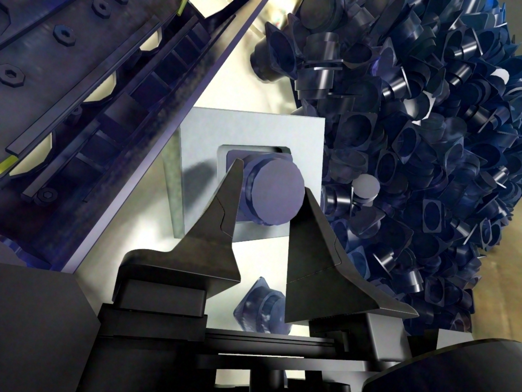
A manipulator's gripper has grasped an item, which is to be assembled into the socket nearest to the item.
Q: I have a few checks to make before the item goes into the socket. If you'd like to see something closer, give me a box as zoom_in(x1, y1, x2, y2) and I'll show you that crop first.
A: zoom_in(140, 100, 310, 270)
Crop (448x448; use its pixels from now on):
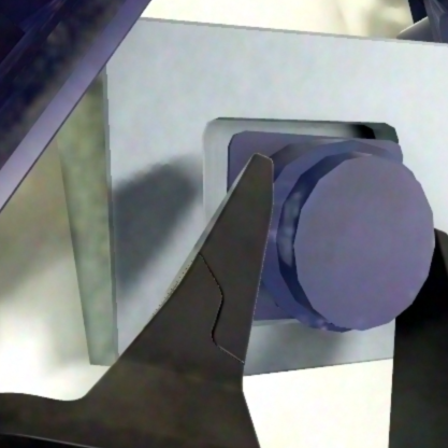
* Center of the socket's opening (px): [305, 223]
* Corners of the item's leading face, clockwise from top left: [228, 129], [399, 141], [388, 311], [223, 319]
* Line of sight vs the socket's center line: 20°
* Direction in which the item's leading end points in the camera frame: [-0.37, -0.15, 0.92]
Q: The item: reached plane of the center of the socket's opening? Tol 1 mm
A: Yes
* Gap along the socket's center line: 1 mm
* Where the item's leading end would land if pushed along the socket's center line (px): [313, 227]
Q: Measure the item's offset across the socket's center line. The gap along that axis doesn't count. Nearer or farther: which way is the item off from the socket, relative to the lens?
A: Farther
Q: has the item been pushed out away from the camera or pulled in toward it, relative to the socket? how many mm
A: pushed out away from the camera, 2 mm
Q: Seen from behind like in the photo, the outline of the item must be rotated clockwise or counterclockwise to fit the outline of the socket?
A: counterclockwise
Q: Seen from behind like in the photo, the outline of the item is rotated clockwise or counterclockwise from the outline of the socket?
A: clockwise
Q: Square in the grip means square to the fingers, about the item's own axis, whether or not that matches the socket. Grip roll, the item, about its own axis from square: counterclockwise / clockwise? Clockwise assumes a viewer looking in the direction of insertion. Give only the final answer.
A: Counterclockwise
